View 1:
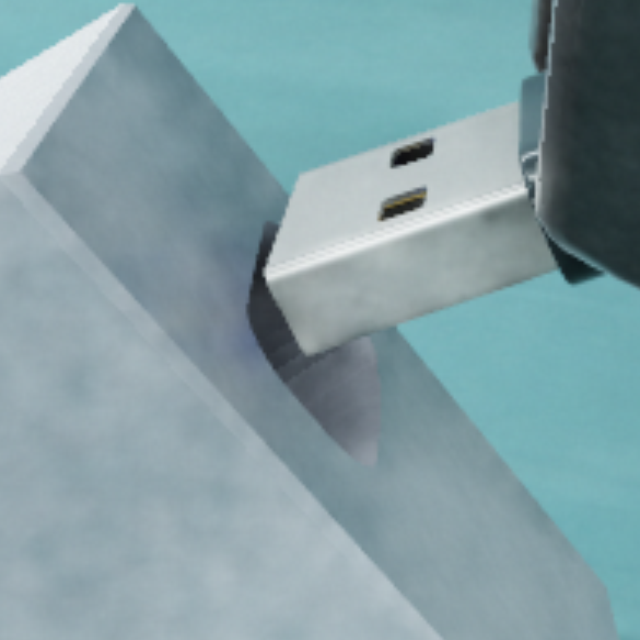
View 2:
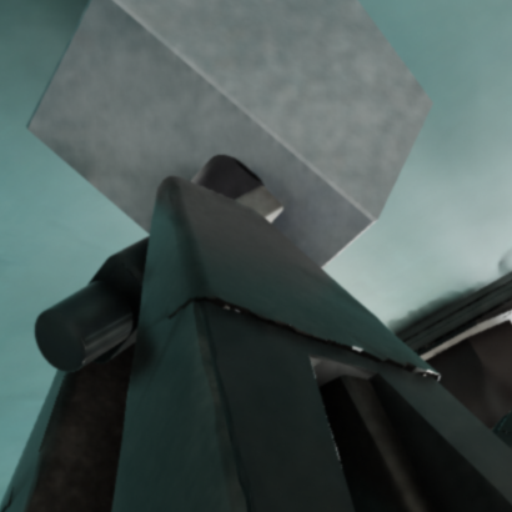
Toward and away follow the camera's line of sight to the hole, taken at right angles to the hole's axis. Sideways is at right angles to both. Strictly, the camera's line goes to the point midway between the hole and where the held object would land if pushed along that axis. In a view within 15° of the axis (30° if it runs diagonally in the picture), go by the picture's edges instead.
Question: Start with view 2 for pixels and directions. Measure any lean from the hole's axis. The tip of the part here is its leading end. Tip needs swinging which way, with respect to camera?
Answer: Toward the camera.
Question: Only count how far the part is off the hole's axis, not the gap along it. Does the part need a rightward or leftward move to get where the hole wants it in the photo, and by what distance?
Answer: Leftward, 5.1 mm
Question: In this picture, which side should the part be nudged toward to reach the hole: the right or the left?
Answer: It should be nudged toward the left.
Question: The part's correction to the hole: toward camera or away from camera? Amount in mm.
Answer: Away from camera, 3.4 mm.
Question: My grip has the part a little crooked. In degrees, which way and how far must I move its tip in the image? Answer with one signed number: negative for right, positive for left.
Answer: 12°
